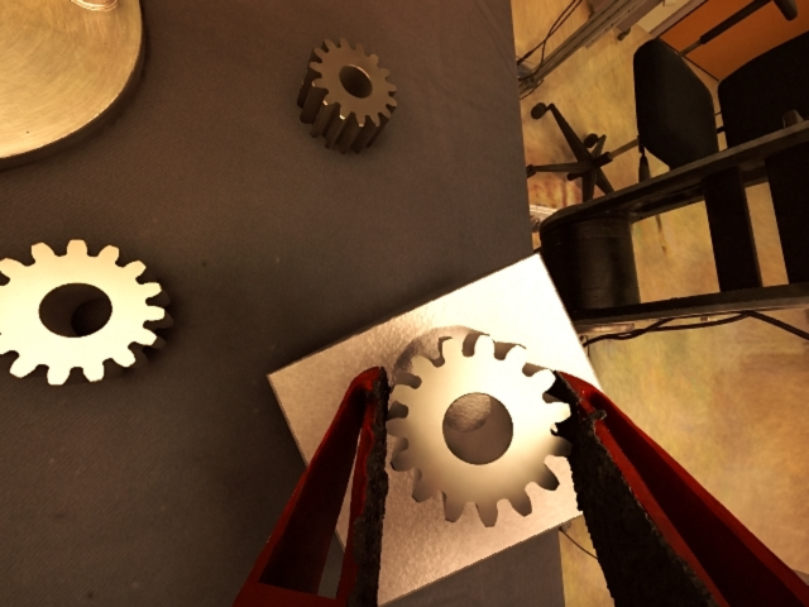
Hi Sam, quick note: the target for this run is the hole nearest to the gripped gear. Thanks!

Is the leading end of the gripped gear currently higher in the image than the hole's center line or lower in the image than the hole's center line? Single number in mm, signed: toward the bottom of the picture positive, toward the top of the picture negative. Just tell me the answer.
0.0
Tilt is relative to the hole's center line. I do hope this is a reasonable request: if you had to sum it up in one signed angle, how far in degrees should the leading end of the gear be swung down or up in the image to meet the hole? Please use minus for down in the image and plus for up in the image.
+4°
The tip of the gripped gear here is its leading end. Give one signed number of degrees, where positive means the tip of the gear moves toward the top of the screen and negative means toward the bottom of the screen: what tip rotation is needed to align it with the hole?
4
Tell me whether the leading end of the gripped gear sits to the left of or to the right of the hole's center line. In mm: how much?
Right, 0.3 mm
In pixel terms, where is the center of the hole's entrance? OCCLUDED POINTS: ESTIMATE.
(453, 388)
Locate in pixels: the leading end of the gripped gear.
(464, 405)
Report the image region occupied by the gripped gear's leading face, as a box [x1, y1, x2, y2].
[392, 333, 536, 479]
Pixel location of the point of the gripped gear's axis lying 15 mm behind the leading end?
(471, 417)
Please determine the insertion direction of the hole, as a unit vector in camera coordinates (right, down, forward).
[0.01, 0.02, 1.00]
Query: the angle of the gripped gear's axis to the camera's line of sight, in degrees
13°
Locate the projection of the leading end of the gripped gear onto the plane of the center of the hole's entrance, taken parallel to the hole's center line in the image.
(454, 388)
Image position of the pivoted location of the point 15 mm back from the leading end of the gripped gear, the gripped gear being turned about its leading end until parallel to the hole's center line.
(474, 421)
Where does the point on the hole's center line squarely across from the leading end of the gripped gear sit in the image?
(463, 405)
